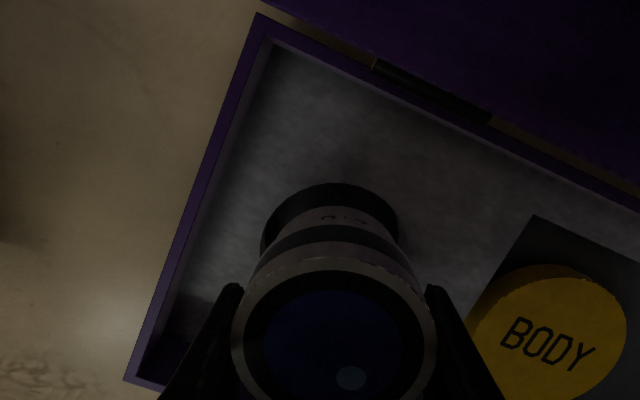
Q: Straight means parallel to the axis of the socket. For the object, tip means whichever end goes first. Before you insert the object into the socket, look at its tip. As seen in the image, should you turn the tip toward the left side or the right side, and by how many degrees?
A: The left side, 4 degrees

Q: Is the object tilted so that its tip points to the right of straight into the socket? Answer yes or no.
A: yes

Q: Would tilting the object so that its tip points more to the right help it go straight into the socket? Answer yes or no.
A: no

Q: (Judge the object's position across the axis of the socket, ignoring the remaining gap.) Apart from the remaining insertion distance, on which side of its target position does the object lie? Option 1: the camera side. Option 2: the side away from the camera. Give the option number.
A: 2
